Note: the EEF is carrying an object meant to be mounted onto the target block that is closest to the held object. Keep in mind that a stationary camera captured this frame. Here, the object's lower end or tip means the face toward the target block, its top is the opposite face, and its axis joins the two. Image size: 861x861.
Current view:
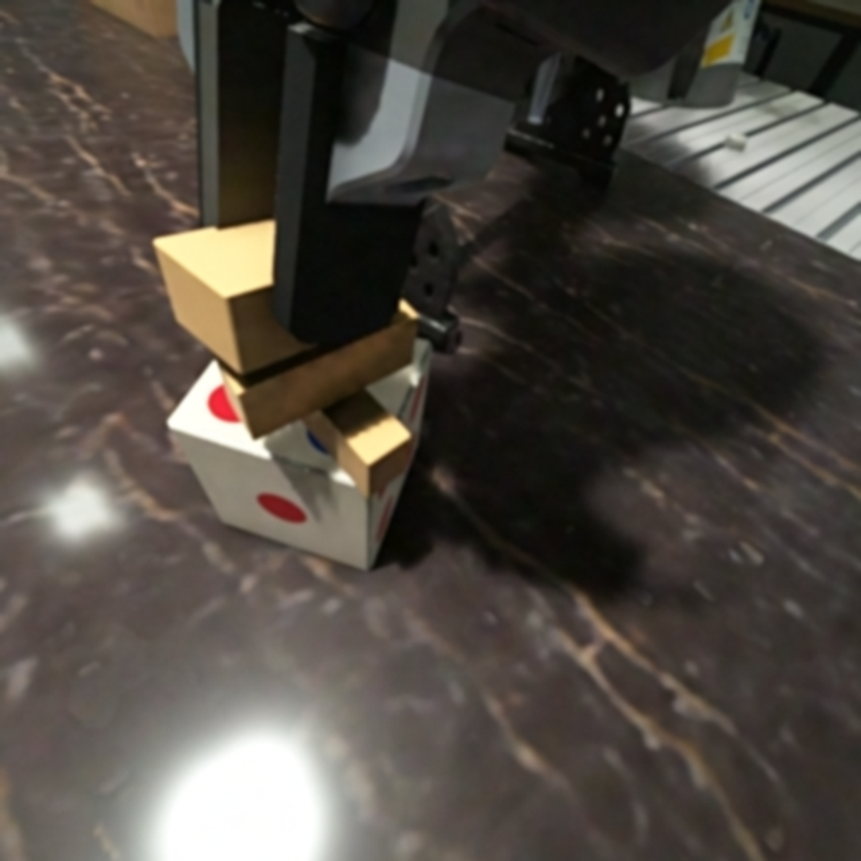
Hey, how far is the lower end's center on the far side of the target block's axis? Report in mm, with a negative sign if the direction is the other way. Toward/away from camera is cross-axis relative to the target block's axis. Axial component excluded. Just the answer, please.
-2.0
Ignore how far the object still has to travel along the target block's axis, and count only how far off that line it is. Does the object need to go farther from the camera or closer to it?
Farther from the camera, by 2.0 mm.
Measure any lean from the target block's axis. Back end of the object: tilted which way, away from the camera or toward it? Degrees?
Away from the camera, 3°
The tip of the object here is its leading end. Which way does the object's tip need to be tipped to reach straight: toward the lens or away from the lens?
Away from the lens, by 3°.
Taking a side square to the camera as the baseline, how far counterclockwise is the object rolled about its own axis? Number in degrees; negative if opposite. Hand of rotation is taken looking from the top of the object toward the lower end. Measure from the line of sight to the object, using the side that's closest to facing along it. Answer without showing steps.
31
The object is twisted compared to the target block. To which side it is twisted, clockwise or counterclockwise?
Counterclockwise
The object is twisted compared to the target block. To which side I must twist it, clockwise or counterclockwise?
Clockwise
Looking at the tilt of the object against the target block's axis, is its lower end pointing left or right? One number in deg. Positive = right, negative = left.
-4
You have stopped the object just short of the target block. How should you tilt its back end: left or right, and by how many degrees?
Left, 4°
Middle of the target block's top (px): (322, 331)
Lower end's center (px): (297, 316)
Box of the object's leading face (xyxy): [179, 272, 396, 374]
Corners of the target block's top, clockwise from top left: (206, 351), (386, 283), (422, 315), (238, 394)
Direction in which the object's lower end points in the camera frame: [-0.17, 0.65, 0.74]
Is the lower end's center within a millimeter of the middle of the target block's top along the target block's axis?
No
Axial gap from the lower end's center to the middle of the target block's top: 5.8 mm
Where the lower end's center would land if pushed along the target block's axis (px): (300, 339)
